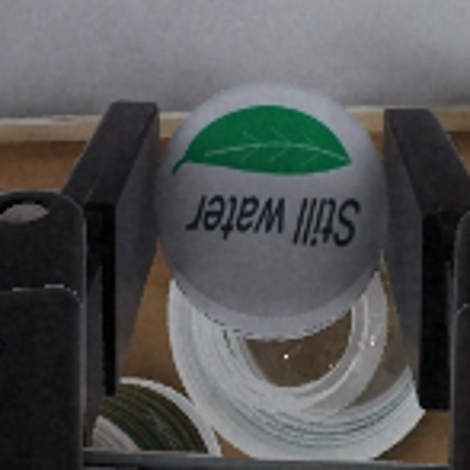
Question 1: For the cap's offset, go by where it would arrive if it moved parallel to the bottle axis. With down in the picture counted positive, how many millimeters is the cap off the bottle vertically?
-12.7 mm
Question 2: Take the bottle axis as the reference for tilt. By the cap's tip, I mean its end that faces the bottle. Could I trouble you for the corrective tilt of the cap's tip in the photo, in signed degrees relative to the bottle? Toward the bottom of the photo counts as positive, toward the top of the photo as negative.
-9°
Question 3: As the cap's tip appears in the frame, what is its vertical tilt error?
Tip tilted down
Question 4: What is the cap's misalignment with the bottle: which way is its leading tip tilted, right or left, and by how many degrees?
Left, 5 degrees
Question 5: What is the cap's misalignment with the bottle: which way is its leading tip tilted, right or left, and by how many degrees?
Left, 5 degrees
